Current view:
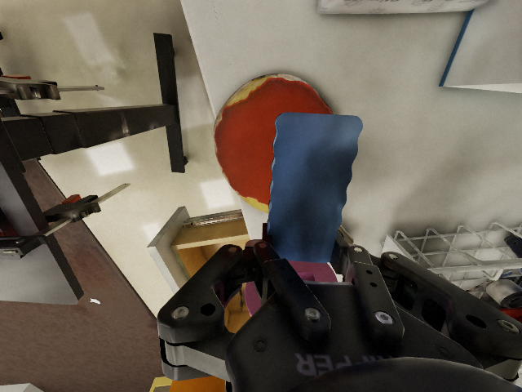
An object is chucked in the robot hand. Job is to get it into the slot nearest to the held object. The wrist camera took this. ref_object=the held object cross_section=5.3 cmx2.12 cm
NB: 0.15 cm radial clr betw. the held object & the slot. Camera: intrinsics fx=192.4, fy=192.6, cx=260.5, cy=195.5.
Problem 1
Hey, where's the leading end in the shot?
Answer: (296, 253)

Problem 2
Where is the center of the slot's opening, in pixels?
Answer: (289, 283)

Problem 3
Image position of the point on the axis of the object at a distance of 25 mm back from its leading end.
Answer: (300, 227)

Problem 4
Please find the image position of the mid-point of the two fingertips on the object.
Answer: (296, 234)

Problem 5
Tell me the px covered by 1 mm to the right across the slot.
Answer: 0.9

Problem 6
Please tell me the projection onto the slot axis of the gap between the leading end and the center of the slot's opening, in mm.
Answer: 60.7 mm

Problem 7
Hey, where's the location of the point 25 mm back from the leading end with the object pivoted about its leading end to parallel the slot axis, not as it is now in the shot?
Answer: (291, 229)

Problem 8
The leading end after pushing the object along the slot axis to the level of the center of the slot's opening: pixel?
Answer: (306, 299)

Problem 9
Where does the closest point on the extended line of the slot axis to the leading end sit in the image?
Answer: (277, 239)

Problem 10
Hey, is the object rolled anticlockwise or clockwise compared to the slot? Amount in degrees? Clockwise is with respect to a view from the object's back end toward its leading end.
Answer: Anticlockwise, 1 deg

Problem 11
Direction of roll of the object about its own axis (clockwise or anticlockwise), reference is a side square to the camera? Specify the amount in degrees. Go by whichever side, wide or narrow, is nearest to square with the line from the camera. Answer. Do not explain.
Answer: Anticlockwise, 12 deg

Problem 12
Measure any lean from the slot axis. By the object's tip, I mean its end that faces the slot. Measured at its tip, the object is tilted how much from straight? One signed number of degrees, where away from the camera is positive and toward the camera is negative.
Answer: -5°

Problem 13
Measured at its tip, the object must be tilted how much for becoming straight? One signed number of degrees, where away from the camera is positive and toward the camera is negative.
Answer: +5°

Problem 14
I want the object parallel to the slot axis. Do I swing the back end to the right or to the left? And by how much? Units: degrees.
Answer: Left, 17 deg

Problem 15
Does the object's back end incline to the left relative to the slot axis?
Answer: No

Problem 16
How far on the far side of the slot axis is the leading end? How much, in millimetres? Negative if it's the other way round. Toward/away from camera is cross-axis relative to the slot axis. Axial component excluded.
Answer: -21.8

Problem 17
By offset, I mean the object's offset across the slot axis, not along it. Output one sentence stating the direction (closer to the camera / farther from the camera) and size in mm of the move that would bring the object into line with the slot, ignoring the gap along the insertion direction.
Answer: Move it 21.8 mm farther from the camera.
